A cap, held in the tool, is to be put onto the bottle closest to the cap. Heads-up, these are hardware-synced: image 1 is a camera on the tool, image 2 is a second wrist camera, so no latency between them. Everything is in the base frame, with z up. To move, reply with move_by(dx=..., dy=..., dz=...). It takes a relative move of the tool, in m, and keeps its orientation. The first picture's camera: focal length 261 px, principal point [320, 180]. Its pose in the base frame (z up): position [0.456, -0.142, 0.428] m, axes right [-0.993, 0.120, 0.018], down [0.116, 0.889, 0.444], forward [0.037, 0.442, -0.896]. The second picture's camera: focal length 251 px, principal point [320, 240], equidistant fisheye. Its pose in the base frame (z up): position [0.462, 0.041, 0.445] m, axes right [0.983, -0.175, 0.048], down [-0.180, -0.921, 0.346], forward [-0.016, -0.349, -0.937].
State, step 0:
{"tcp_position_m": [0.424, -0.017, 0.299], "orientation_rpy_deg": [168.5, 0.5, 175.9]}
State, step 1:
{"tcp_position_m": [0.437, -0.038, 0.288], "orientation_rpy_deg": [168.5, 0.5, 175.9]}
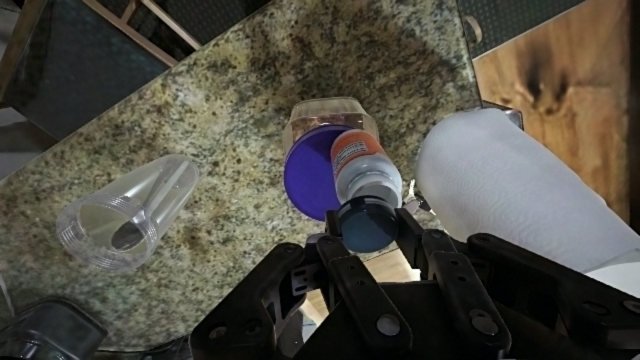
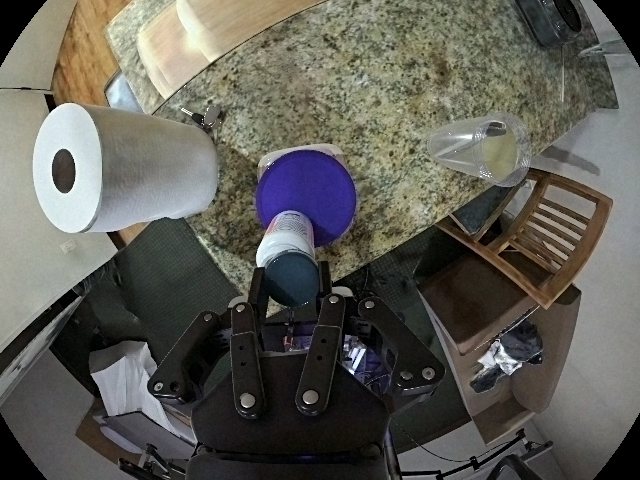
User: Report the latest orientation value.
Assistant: [168.5, 0.5, 175.9]

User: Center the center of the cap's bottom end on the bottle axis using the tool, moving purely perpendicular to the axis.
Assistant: move_by(dx=-0.010, dy=-0.003, dz=0.000)

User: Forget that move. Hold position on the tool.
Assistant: move_by(dx=0.000, dy=0.000, dz=0.000)

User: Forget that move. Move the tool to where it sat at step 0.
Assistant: move_by(dx=-0.013, dy=0.021, dz=0.011)
